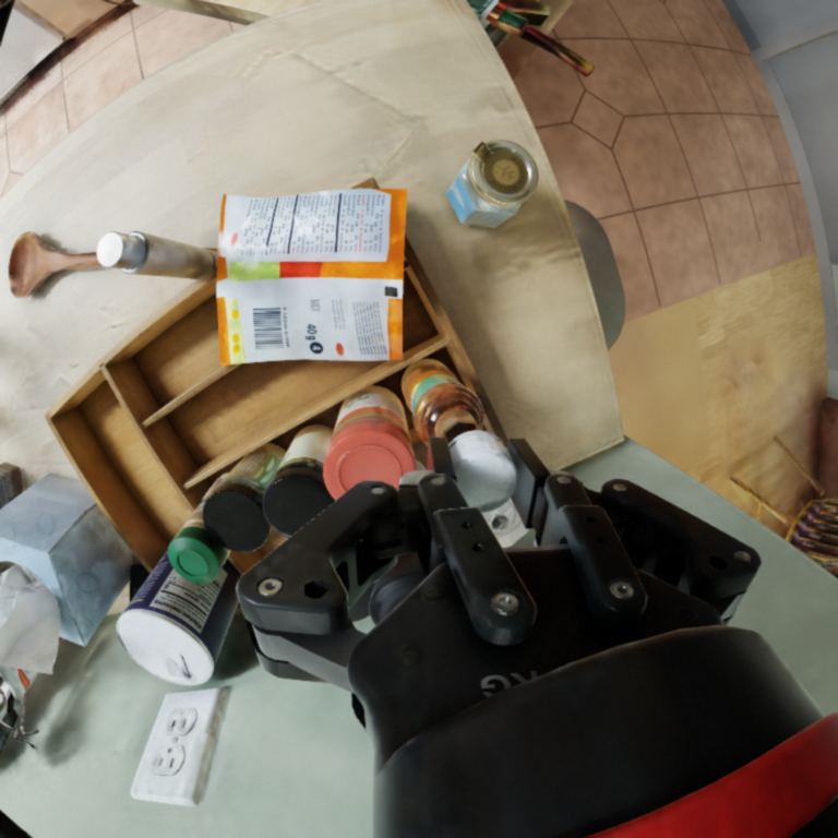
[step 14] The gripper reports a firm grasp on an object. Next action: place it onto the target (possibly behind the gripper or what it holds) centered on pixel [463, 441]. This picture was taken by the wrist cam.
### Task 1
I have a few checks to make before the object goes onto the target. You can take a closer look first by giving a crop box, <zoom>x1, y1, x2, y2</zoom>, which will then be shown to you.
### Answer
<zoom>370, 390, 520, 540</zoom>
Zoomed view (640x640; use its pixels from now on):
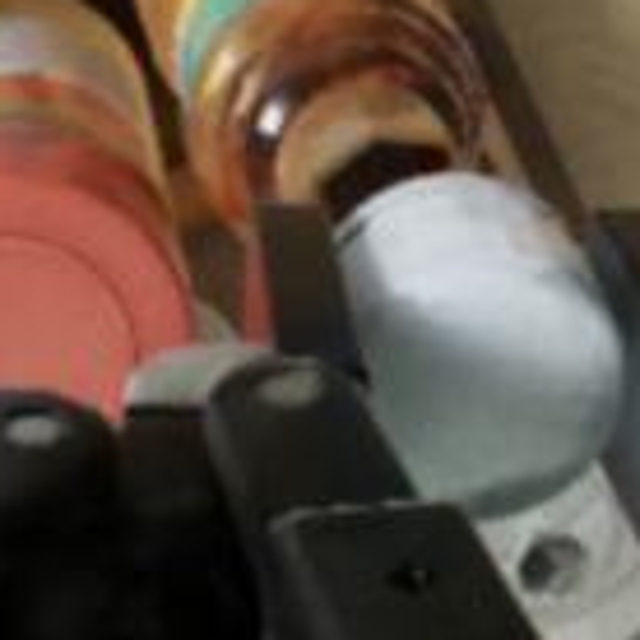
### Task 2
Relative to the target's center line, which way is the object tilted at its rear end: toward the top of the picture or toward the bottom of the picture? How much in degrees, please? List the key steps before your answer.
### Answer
Leading end at [447, 311]
20 mm back along its center line: [483, 396]
If it were straight, that would be at [497, 395]
The difference has a component of 0.5 px toward the bottom of the picture
At about 10.04 px/mm, that's 0.5 / 10.04 = 0.0 mm
Its rear end leans asin(0.0 / 20) = 0° that way
Final answer: 0°
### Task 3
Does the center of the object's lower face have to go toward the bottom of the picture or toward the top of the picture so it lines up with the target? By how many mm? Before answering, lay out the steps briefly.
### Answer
Leading end at [447, 311], target at [397, 220]
Gap along the axis ≈ 35.4 mm
Pushed straight on, it lands at [379, 199]
Its miss has a component of 21.8 px toward the top of the picture
Scale that way ≈ 7.89 px/mm
Offset = 21.8 / 7.89 = 2.8 mm
Final answer: 2.8 mm down
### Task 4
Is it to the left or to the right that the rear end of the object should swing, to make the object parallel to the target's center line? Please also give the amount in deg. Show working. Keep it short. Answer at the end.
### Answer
Leading end at [447, 311]
20 mm back along its center line: [483, 396]
If it were straight, that would be at [497, 395]
The difference has a component of 13.9 px to the left
At about 10.7 px/mm, that's 13.9 / 10.7 = 1.3 mm
Its rear end leans asin(1.3 / 20) = 4° that way, so its leading end points to the right
Final answer: 4° right
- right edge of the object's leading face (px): [589, 307]
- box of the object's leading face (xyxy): [302, 172, 588, 442]
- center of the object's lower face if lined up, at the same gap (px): [468, 335]
